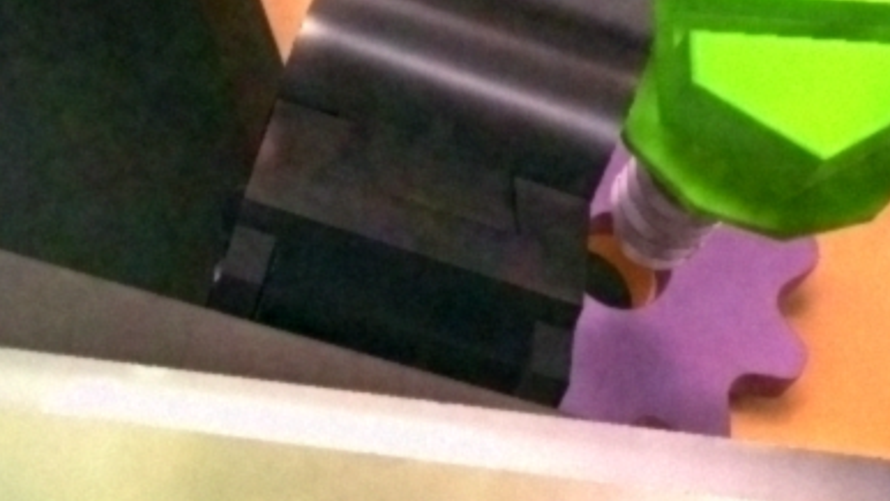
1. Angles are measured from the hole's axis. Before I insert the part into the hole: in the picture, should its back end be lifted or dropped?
Lifted
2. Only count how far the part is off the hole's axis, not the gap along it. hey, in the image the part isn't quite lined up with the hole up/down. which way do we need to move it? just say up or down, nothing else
up
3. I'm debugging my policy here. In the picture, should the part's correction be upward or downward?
Upward
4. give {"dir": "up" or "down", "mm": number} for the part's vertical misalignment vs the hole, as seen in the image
{"dir": "down", "mm": 4.9}
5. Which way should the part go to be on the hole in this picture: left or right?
right
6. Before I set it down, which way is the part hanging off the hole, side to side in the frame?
Left
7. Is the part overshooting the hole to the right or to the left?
left
